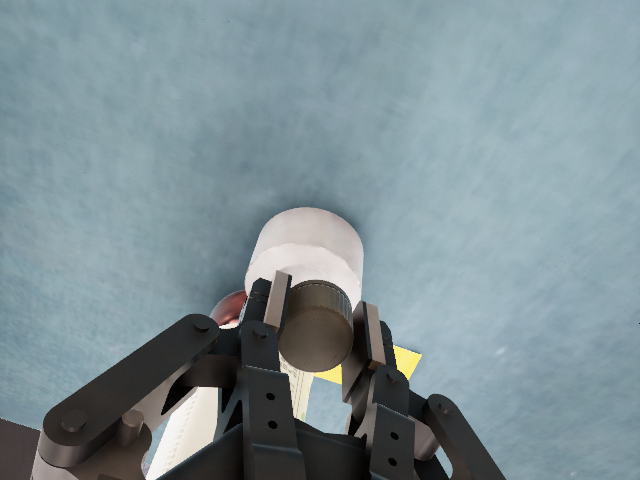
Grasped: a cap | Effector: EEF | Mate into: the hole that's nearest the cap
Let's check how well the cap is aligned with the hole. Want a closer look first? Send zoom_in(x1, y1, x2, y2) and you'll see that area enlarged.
zoom_in(230, 130, 470, 370)
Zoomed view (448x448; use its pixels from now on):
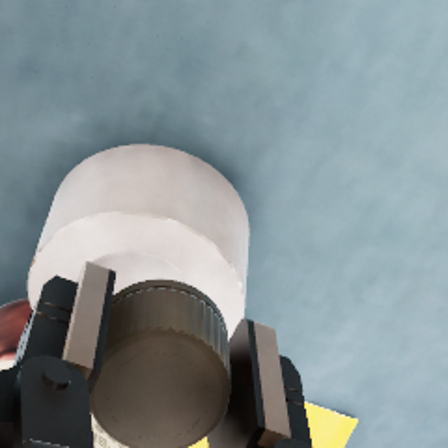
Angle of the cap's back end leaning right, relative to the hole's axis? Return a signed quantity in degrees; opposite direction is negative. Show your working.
Leading end at (159, 341)
10 mm back along its center line: (159, 367)
If it were straight, that would be at (154, 374)
The difference has a component of 3.1 px right
At about 4.84 px/mm, that's 3.1 / 4.84 = 0.6 mm
Its back end leans asin(0.6 / 10) = 3° that way, so its leading end points left
Answer: 3
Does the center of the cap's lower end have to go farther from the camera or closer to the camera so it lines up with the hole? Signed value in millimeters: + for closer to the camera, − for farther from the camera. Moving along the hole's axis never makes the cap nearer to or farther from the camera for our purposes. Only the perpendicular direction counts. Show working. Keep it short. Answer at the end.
Leading end at (159, 341), hole at (134, 302)
Gap along the axis ≈ 31.1 mm
Pushed straight in, it lands at (174, 252)
Its miss has a component of 55.5 px closer to the camera
Scale that way ≈ 3.12 px/mm
Offset = 55.5 / 3.12 = 17.8 mm
Answer: -17.8
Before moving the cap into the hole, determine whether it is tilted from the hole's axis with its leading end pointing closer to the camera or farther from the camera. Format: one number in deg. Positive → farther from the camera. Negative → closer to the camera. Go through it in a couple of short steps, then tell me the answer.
Leading end at (159, 341)
10 mm back along its center line: (159, 367)
If it were straight, that would be at (154, 374)
The difference has a component of 6.4 px closer to the camera
At about 3.46 px/mm, that's 6.4 / 3.46 = 1.8 mm
Its back end leans asin(1.8 / 10) = 10° that way, so its leading end points farther from the camera
Answer: 10
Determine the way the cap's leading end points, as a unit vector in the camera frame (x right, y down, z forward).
[0.01, -0.42, 0.91]
